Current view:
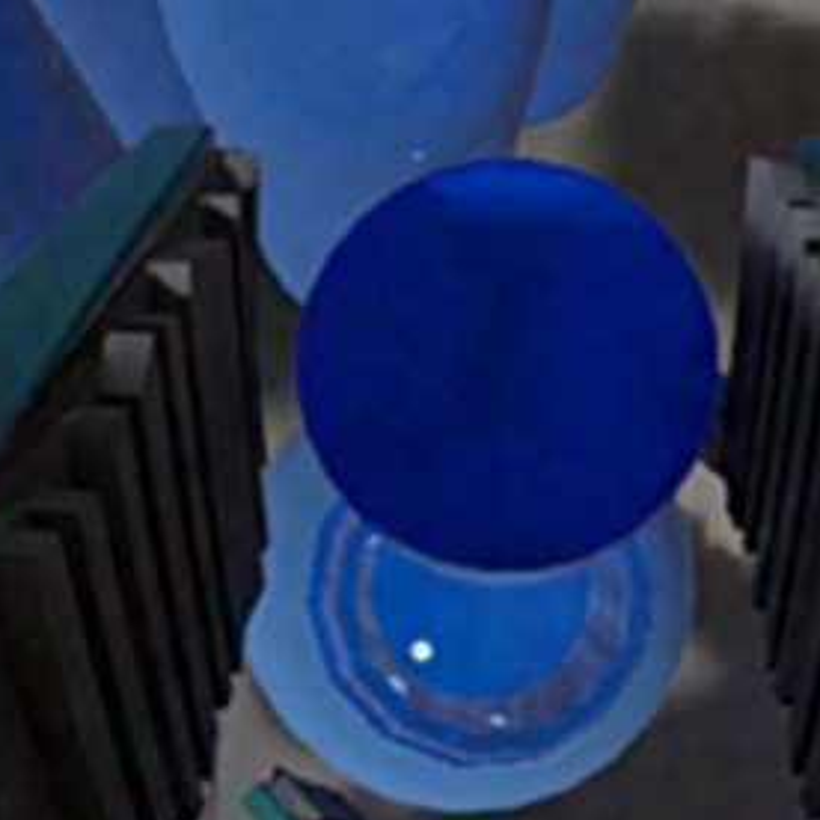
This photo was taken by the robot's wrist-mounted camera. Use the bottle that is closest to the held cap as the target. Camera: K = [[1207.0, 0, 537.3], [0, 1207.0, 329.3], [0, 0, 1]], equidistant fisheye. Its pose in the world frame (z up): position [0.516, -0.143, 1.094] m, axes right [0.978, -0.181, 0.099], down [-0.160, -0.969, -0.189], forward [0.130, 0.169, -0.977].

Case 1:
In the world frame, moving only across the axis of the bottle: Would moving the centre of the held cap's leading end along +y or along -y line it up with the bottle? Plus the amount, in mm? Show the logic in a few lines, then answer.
Move right ≈ -0.7 mm, along [0.98, -0.18, 0.00]
Move toward the bottom of the picture ≈ 15.5 mm, along [-0.18, -0.98, 0.00]
y: -0.7 × -0.18 + 15.5 × -0.98 = -15.1 mm
So: 15.1 mm -y
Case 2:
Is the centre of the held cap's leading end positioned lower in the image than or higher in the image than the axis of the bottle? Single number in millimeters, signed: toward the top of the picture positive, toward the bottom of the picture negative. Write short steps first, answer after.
Leading end at (506, 391), bottle at (495, 597)
Gap along the axis ≈ 2.2 mm
Pushed straight on, it lands at (504, 395)
Its miss has a component of 202.3 px toward the top of the picture
Scale that way ≈ 13.08 px/mm
Offset = 202.3 / 13.08 = 15.5 mm
So: +15.5
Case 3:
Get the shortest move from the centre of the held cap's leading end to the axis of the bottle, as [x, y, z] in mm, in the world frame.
[-3.5, -15.1, 0.0]
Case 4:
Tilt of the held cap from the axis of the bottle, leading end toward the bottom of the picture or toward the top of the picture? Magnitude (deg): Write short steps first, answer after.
Leading end at (506, 391)
10 mm back along its center line: (507, 364)
If it were straight, that would be at (517, 371)
The difference has a component of 6.5 px toward the top of the picture
At about 14.73 px/mm, that's 6.5 / 14.73 = 0.4 mm
Its rear end leans asin(0.4 / 10) = 2° that way, so its leading end points toward the bottom of the picture
So: 2° down
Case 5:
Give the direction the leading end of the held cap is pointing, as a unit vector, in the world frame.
[0.06, -0.06, -1.00]
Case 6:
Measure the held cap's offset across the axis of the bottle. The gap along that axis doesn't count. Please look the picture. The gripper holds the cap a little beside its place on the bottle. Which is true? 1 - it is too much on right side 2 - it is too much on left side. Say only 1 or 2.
1
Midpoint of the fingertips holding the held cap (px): (504, 308)
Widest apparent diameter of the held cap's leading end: 385 px
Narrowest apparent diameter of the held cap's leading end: 375 px
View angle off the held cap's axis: 11°
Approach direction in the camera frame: [-0.10, 0.19, 0.98]
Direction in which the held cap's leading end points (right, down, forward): [-0.03, 0.23, 0.97]
